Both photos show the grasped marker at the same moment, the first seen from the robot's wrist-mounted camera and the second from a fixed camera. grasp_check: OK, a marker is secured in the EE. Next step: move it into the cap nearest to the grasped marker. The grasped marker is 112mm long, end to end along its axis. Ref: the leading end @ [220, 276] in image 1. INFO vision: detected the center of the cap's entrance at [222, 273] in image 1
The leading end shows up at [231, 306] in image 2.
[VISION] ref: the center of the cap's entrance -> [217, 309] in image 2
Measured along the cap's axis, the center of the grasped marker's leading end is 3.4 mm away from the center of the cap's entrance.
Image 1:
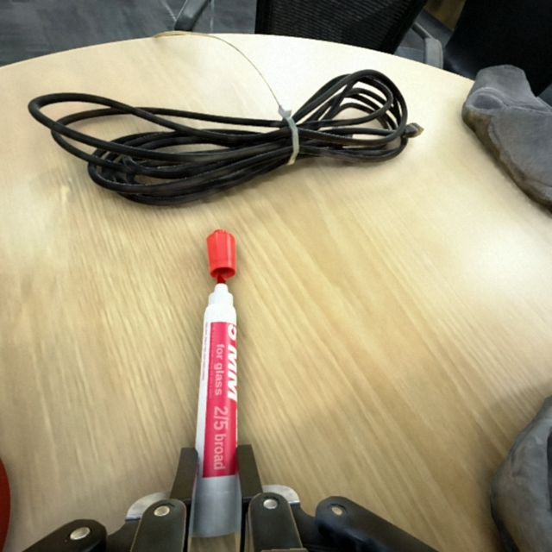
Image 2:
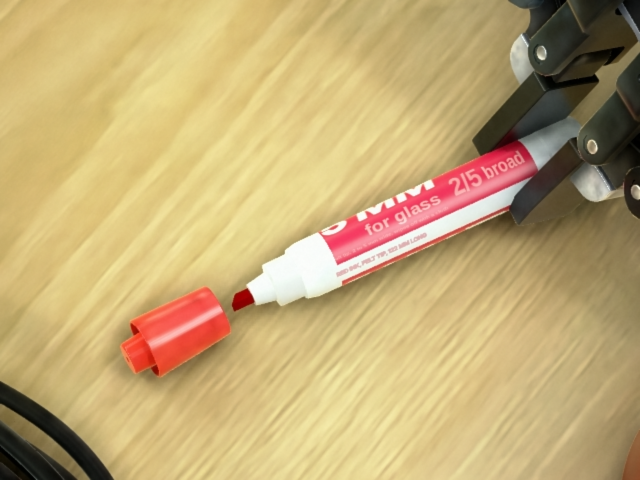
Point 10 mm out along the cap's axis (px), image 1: [223, 288]
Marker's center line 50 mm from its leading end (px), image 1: [217, 364]
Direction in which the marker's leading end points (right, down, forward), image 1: [-0.07, -0.85, 0.52]
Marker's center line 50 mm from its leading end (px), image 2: [390, 233]
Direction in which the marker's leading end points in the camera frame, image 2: [-0.90, 0.41, -0.17]
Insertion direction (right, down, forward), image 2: [-0.86, 0.47, -0.23]
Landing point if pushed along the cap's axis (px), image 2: [220, 311]
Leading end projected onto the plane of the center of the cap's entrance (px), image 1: [220, 271]
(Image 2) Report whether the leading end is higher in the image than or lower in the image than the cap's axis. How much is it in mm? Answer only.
Lower, 0.9 mm
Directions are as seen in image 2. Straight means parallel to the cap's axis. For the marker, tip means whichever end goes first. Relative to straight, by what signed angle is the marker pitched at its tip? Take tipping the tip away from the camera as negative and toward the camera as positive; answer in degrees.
-3°
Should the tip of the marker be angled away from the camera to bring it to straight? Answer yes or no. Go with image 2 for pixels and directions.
no
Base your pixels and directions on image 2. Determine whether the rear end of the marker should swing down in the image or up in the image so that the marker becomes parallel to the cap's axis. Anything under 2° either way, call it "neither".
Up
